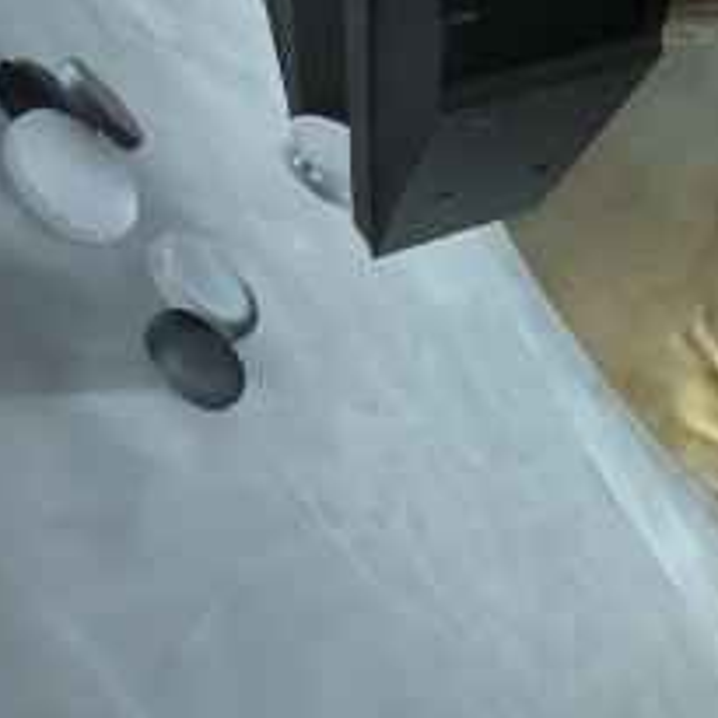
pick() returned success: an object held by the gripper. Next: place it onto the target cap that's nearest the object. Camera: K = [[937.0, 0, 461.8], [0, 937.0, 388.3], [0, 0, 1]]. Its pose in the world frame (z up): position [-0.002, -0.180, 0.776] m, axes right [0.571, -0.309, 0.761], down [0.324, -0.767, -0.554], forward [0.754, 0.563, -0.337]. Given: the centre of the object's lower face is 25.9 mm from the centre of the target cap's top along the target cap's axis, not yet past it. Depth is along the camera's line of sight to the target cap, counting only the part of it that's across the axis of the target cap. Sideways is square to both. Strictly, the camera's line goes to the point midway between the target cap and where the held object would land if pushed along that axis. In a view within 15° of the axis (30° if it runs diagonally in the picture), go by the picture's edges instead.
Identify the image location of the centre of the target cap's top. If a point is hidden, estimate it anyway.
[212, 280]
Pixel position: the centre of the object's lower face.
[340, 172]
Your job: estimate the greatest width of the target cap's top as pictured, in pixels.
133
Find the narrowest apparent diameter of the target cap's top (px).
59
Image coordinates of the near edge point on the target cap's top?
[188, 301]
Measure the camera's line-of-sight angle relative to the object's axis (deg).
64
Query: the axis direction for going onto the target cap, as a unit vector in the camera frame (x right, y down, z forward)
[-0.76, 0.55, 0.34]
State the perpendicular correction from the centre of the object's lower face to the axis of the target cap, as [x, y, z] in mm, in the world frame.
[-0.8, -0.2, 0.0]
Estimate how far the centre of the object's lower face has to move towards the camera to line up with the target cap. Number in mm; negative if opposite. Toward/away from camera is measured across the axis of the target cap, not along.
+0.7
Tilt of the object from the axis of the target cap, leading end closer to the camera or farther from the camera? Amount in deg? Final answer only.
10° farther
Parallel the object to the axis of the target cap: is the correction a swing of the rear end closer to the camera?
No
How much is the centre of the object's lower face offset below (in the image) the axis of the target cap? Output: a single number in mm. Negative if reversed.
+0.5
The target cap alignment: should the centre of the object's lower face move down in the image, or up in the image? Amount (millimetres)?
0.5 mm up
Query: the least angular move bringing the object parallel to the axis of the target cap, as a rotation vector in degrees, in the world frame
[2, 18, 0]
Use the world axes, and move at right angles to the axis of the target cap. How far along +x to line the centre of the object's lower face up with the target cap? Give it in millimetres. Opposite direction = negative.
-0.8
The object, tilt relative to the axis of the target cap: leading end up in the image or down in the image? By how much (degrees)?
15° down
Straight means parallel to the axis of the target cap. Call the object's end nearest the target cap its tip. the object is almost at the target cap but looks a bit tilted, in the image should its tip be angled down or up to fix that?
its tip should be angled up.
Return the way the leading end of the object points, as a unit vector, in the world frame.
[0.31, -0.03, -0.95]
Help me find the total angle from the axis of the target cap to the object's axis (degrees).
18
